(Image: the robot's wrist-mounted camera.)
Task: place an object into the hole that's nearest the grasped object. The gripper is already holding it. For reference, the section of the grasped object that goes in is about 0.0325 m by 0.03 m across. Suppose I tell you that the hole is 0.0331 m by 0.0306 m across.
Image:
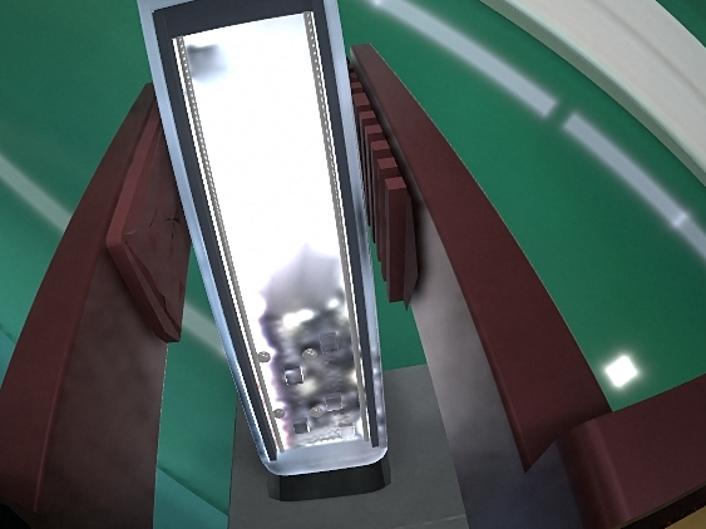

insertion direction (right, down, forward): [0.12, 0.86, 0.49]
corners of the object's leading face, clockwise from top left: [267, 389], [371, 374], [391, 462], [263, 479]
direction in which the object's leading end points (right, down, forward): [0.16, 0.90, 0.39]
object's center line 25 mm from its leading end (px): [308, 348]
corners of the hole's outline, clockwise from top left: [267, 402], [373, 389], [394, 489], [266, 503]
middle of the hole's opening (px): [325, 443]
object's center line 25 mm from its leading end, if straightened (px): [312, 355]
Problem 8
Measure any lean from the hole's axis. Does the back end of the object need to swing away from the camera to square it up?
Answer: No
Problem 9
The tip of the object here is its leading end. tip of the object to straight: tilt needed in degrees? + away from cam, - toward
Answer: +6°
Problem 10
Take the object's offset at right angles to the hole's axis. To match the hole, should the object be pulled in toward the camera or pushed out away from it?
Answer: Pulled in
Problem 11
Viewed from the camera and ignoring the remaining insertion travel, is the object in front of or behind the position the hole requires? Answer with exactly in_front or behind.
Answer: behind
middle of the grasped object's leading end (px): [322, 423]
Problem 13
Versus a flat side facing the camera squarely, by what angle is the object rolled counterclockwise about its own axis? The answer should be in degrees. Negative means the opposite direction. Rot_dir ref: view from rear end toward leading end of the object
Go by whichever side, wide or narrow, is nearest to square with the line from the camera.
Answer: -4
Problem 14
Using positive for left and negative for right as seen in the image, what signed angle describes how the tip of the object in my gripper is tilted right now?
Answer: -2°
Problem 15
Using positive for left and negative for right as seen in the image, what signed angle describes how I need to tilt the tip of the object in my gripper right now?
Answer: 2°
